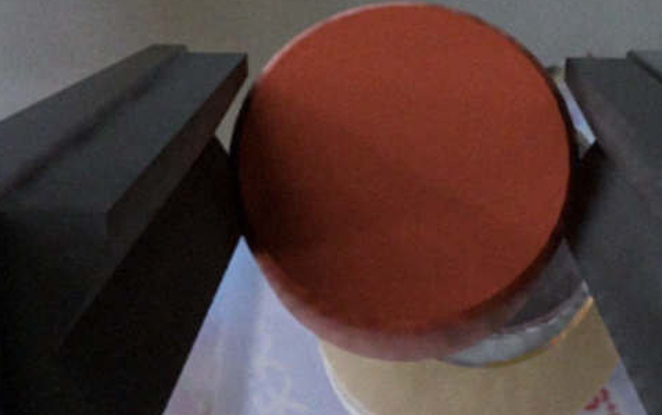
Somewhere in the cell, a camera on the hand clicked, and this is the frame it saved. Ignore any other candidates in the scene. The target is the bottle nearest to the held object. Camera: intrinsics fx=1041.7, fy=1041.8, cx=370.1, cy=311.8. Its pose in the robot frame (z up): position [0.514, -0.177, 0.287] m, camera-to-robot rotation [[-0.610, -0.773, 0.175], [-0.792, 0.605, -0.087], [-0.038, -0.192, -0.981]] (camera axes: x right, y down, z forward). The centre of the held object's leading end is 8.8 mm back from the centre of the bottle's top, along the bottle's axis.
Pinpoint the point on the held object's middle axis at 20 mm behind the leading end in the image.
(402, 158)
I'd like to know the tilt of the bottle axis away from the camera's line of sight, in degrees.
17°
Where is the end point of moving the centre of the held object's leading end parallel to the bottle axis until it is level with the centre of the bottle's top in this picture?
(403, 229)
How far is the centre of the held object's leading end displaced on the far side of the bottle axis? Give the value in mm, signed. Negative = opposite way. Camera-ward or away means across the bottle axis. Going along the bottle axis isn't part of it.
-3.2
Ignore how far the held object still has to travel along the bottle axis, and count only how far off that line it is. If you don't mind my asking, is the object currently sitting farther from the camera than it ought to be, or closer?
closer
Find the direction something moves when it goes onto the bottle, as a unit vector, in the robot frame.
[0.00, 0.00, -1.00]
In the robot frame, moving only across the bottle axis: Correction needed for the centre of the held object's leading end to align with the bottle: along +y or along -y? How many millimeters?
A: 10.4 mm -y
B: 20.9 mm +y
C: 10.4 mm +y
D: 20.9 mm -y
A
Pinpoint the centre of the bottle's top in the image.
(488, 216)
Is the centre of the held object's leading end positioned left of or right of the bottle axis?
left
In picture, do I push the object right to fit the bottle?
Yes
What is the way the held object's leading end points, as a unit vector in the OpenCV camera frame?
[0.03, 0.20, 0.98]
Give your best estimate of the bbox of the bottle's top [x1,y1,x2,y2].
[360, 95, 618, 342]
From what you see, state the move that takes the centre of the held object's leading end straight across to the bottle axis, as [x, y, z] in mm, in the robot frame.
[-5.8, -10.4, 0.0]
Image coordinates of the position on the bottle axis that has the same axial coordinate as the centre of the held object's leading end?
(493, 197)
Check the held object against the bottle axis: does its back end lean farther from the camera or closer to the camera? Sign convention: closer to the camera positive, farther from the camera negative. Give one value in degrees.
0
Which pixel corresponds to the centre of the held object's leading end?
(403, 210)
